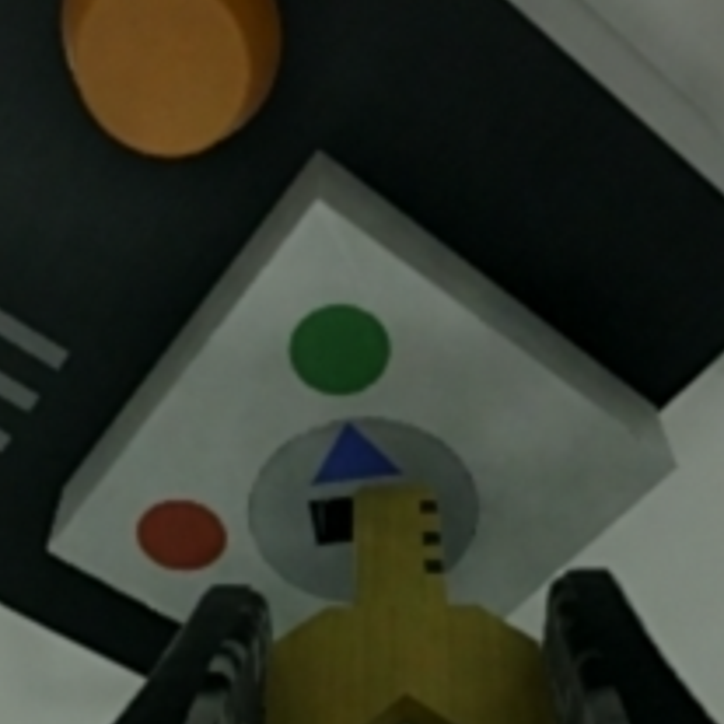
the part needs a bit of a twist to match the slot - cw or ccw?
ccw
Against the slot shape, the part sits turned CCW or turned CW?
CW
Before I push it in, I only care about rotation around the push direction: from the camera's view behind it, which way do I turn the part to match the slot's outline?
Counterclockwise
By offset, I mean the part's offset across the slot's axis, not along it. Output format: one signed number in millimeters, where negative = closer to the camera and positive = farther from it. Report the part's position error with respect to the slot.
-7.9
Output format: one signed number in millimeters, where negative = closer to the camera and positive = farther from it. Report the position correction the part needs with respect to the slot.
7.9
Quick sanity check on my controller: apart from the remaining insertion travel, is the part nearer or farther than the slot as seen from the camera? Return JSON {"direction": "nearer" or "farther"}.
{"direction": "nearer"}
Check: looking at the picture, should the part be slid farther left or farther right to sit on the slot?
Farther left
